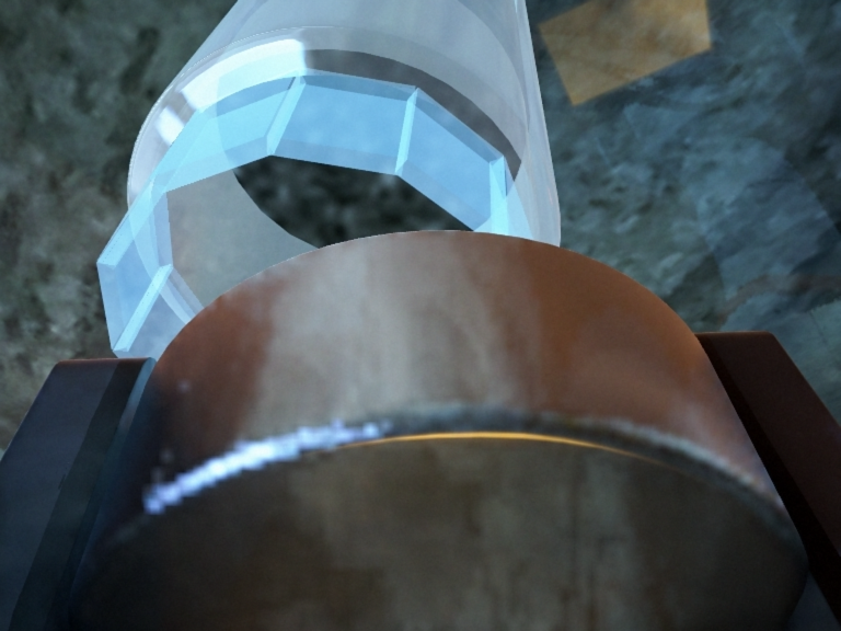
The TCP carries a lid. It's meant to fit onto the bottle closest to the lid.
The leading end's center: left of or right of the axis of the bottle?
Right
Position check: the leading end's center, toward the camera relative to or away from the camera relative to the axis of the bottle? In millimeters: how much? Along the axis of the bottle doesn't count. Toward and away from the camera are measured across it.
Away, 2.0 mm
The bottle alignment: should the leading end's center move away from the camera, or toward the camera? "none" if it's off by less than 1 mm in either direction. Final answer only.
Toward
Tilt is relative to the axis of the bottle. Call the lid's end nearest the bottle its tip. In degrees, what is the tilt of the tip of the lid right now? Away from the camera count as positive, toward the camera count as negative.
+2°
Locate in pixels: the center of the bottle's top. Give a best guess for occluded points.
(320, 340)
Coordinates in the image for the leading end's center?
(430, 465)
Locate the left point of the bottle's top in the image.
(100, 308)
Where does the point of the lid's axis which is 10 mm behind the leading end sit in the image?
(438, 586)
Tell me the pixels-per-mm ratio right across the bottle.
12.0
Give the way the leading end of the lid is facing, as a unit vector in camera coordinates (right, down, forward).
[-0.04, -0.63, 0.78]
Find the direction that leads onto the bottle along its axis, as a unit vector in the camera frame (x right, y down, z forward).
[0.06, -0.64, 0.77]
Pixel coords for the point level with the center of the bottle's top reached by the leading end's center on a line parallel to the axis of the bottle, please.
(436, 374)
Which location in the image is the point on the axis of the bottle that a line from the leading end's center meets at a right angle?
(298, 430)
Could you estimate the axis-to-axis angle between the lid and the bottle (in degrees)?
6°
